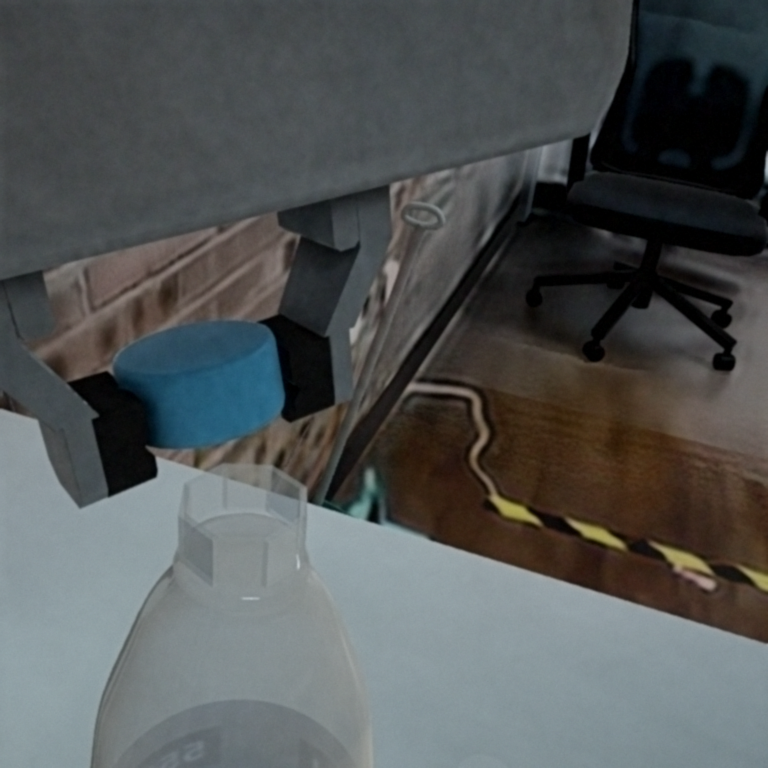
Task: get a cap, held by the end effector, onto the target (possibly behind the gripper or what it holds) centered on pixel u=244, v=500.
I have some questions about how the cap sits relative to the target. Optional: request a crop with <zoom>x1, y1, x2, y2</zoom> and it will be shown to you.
<zoom>20, 230, 400, 610</zoom>
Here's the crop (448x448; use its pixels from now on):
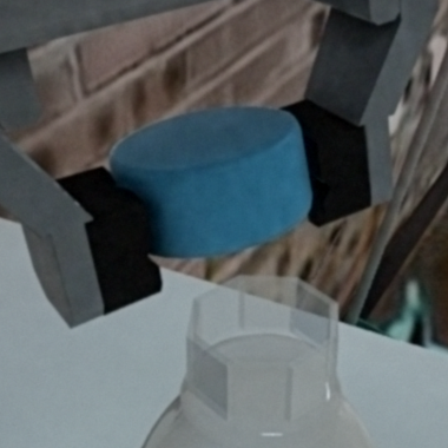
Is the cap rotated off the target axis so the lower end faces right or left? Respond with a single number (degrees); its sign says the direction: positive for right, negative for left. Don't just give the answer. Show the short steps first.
Lower end at (221, 218)
10 mm back along its center line: (210, 163)
If it were straight, that would be at (222, 166)
The difference has a component of 12.5 px left
At about 6.26 px/mm, that's 12.5 / 6.26 = 2.0 mm
Its rear end leans asin(2.0 / 10) = 12° that way, so its lower end points right
Final answer: 12
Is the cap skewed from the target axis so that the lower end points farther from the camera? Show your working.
If it were straight, the cap would be seen about 58° from end-on
It's seen about 67° from end-on
Its rear end leans 67 - 58 = 9° farther from the camera, so its lower end points closer to the camera
Final answer: no
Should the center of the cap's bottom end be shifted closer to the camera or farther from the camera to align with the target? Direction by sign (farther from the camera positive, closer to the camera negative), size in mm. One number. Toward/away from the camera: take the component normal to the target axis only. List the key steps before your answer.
Lower end at (221, 218), target at (264, 318)
Gap along the axis ≈ 10.4 mm
Pushed straight on, it lands at (221, 269)
Its miss has a component of 49.7 px farther from the camera
Scale that way ≈ 3.59 px/mm
Offset = 49.7 / 3.59 = 13.8 mm
Final answer: -13.8
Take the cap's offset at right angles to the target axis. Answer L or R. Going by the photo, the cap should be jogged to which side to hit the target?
R
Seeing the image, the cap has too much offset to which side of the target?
The left
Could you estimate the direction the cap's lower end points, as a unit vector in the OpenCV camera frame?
[0.11, 0.92, 0.39]
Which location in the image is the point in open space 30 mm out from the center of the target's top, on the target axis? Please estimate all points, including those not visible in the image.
(270, 157)
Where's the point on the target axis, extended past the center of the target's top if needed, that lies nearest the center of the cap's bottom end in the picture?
(266, 266)
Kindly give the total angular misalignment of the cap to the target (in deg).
15°
